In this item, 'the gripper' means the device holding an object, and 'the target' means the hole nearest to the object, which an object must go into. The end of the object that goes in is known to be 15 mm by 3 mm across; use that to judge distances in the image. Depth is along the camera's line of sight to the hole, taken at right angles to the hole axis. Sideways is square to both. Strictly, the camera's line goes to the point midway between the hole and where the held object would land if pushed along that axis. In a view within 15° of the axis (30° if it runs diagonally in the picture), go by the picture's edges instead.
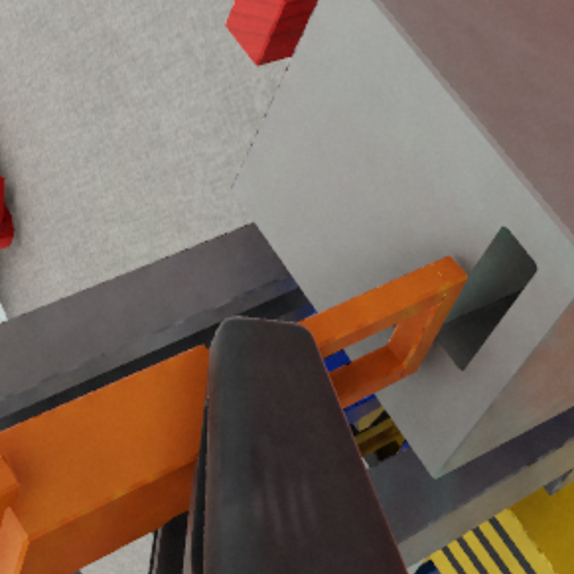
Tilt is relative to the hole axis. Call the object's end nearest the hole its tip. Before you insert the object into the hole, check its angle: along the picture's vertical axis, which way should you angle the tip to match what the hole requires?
Down
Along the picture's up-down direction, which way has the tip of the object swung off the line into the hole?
Upward
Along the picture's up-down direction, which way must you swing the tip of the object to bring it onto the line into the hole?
Downward
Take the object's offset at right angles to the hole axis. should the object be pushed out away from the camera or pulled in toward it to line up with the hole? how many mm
pulled in toward the camera, 6.3 mm
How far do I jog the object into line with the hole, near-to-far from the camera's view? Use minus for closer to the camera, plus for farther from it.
-6.3 mm
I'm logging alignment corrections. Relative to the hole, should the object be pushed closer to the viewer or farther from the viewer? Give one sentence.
It should be pushed closer to the viewer.
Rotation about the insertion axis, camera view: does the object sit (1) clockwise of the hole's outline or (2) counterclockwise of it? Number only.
2
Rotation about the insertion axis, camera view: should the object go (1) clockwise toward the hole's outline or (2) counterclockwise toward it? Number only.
1
